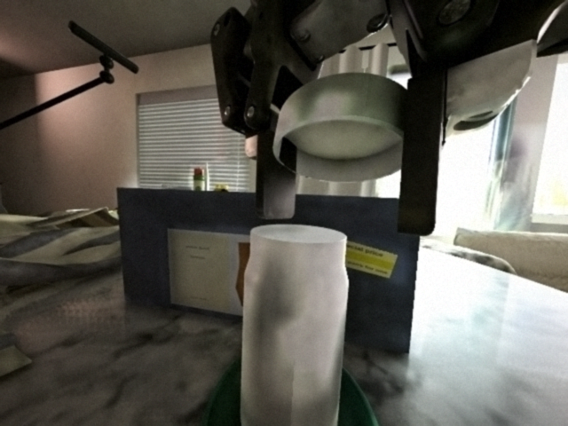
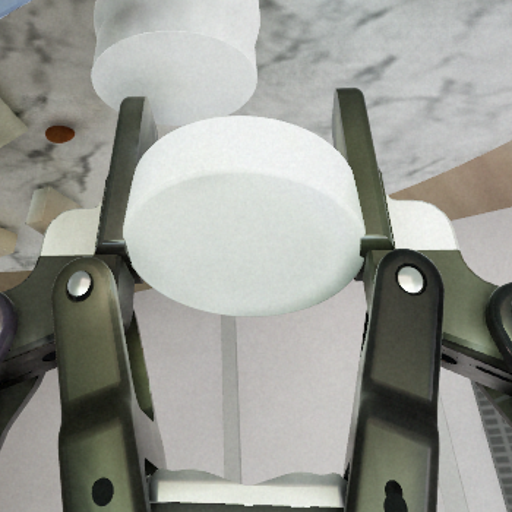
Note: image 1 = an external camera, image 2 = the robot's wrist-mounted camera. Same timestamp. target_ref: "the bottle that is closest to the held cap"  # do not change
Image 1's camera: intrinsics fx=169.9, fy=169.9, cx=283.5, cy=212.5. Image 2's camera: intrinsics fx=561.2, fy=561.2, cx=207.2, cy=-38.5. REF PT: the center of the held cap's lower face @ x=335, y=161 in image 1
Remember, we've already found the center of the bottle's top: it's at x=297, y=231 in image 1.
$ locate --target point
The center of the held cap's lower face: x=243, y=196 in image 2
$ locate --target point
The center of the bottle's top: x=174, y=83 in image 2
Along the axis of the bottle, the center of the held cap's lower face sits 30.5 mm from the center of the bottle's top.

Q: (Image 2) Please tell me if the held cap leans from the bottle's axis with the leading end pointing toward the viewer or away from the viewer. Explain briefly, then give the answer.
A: If it were straight, the held cap would be seen about 66° from end-on
It's seen about 53° from end-on
Its tail end leans 66 - 53 = 13° toward the viewer, so its leading end points away from the viewer
Final answer: away

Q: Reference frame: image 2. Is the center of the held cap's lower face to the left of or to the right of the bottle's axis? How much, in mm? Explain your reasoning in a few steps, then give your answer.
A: Leading end at x=243, y=196, bottle at x=174, y=83
Gap along the axis ≈ 30.5 mm
Pushed straight on, it lands at x=237, y=80
Its miss has a component of 62.6 px to the right
Scale that way ≈ 3.8 px/mm
Offset = 62.6 / 3.8 = 16.5 mm
Final answer: right, 16.5 mm

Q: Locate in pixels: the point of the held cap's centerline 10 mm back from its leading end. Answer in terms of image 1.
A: x=338, y=137

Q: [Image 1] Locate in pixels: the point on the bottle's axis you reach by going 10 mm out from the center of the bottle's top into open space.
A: x=298, y=209

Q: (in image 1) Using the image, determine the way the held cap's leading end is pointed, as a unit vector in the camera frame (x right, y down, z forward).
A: [-0.17, 0.98, -0.13]

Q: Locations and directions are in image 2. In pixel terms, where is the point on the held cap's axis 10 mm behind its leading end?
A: x=243, y=237

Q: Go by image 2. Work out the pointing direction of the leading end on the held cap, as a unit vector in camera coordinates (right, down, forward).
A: [0.06, -0.50, 0.86]

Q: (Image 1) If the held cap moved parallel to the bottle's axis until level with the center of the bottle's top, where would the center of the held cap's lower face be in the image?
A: x=329, y=237

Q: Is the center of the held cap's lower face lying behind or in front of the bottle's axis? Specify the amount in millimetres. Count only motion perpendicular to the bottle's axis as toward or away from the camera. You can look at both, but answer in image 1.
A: in front, 8.9 mm

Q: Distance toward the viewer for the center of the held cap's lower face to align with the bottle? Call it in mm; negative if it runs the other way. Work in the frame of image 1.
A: -8.9
